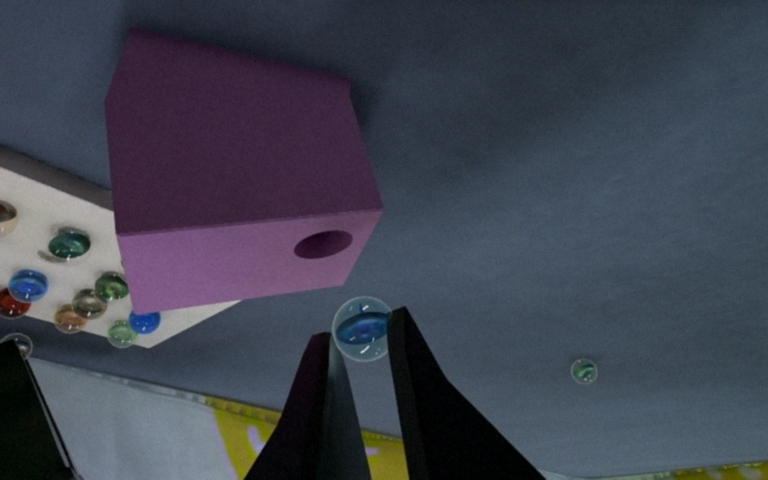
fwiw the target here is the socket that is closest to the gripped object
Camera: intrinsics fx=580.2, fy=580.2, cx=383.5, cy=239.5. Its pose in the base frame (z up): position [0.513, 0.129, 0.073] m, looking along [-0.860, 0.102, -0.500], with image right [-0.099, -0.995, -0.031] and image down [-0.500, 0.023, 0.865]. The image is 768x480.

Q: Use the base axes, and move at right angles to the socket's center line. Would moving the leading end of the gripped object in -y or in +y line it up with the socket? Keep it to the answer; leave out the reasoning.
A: +y
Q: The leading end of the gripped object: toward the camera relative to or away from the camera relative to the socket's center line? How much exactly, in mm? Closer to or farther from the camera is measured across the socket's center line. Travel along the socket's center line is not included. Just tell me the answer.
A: Toward, 3 mm
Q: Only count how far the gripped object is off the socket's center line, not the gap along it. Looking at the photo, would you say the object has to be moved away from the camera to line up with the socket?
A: Yes
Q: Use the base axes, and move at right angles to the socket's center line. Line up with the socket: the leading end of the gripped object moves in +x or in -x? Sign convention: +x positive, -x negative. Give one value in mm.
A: -3
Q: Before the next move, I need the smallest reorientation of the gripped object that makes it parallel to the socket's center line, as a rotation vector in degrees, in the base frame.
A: [0, -15, -4]
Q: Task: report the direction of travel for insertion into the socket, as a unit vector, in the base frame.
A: [0.12, 0.28, -0.95]
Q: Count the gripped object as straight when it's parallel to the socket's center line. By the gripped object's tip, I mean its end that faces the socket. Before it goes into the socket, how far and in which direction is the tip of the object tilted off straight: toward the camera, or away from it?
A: 16° away from the camera
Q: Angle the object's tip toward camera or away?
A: toward
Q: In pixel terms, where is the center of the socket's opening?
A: (323, 245)
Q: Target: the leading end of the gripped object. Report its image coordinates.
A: (357, 302)
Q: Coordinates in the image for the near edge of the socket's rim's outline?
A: (319, 232)
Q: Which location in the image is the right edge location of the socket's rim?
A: (352, 237)
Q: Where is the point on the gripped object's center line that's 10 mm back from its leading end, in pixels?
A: (367, 340)
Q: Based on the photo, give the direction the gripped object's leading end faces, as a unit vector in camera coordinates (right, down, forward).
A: [-0.24, -0.74, 0.63]
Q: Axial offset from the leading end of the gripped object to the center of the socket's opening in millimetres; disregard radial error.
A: 17 mm
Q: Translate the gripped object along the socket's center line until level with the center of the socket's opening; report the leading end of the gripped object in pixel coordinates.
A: (339, 235)
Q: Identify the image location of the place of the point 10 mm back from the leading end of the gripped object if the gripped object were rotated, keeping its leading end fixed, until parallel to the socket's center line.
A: (369, 345)
